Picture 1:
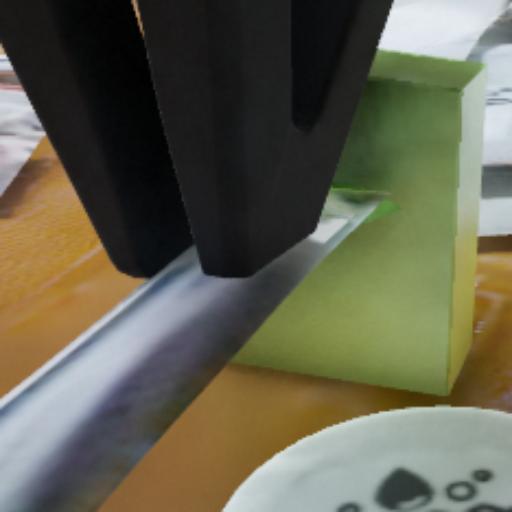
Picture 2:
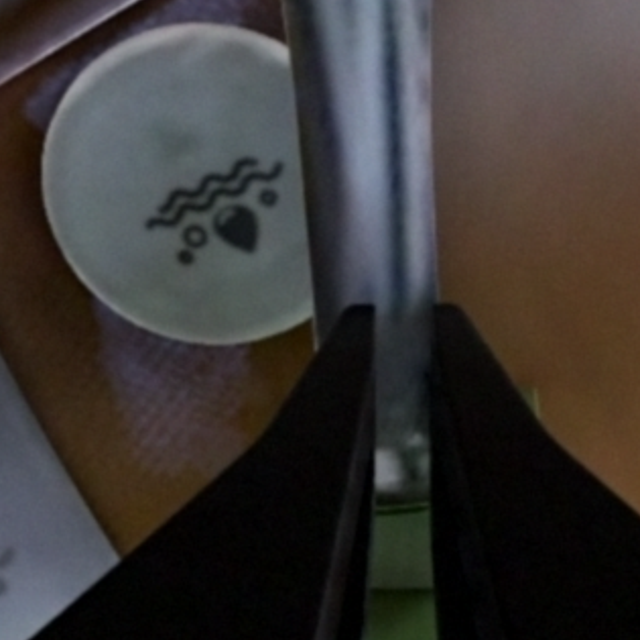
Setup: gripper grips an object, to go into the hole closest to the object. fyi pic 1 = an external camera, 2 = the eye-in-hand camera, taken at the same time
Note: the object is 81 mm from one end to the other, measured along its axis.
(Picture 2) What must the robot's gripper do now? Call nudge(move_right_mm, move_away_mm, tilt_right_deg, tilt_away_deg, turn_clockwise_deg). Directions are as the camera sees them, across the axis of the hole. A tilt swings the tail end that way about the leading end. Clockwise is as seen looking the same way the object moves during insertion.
nudge(-0.4, 2.1, 0, 0, 0)
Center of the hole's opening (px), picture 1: (329, 202)
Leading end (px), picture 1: (324, 186)
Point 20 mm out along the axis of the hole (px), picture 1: (259, 270)
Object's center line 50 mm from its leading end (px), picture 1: (72, 419)
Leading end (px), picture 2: (390, 511)
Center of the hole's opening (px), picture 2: (386, 502)
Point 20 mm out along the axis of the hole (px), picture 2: (378, 366)
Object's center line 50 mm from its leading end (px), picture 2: (365, 119)
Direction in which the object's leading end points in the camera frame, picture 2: [0.05, 0.95, 0.30]
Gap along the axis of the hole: 0.02 cm
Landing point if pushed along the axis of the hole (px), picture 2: (390, 512)
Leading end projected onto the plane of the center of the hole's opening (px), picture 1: (324, 186)
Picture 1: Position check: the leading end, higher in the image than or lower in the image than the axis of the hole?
Higher
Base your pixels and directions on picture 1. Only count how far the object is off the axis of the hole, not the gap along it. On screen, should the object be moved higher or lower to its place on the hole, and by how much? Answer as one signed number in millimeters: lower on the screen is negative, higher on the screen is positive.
-2.1 mm
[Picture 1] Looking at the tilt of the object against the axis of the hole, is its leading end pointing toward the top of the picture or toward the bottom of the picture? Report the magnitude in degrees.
0°
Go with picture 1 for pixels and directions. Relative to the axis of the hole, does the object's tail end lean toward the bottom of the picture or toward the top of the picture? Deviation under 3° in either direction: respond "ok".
ok
